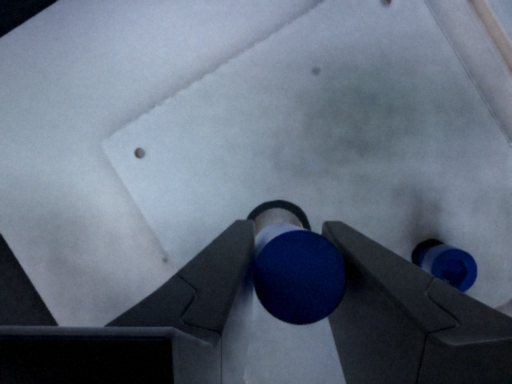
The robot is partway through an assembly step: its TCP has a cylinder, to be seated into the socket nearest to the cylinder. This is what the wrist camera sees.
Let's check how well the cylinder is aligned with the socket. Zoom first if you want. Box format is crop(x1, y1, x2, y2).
crop(200, 190, 370, 360)
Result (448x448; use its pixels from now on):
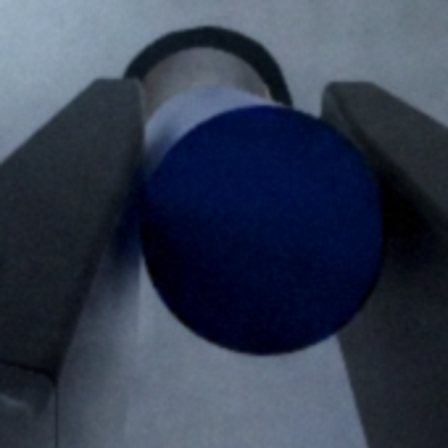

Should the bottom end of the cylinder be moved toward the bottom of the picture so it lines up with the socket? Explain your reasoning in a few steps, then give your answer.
Leading end at (213, 162), socket at (202, 118)
Gap along the axis ≈ 20.0 mm
Pushed straight in, it lands at (209, 133)
Its miss has a component of 15.0 px toward the bottom of the picture
Scale that way ≈ 8.25 px/mm
Offset = 15.0 / 8.25 = 1.8 mm
=> no

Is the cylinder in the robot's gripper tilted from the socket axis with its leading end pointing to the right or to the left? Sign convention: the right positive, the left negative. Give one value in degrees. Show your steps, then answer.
Leading end at (213, 162)
30 mm back along its center line: (237, 194)
If it were straight, that would be at (223, 227)
The difference has a component of 13.8 px to the right
At about 12.43 px/mm, that's 13.8 / 12.43 = 1.1 mm
Its back end leans asin(1.1 / 30) = 2° that way, so its leading end points to the left
=> -2

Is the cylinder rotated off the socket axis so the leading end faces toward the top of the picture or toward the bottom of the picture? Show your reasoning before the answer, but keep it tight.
Leading end at (213, 162)
30 mm back along its center line: (237, 194)
If it were straight, that would be at (223, 227)
The difference has a component of 32.7 px toward the top of the picture
At about 12.3 px/mm, that's 32.7 / 12.3 = 2.7 mm
Its back end leans asin(2.7 / 30) = 5° that way, so its leading end points toward the bottom of the picture
=> down
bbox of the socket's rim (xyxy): [131, 47, 273, 189]
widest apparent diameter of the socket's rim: 143 px
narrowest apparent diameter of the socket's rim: 140 px
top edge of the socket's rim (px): (202, 47)
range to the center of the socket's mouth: 15.1 cm
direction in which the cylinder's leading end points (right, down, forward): [-0.01, 0.04, 1.00]
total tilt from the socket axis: 6 degrees
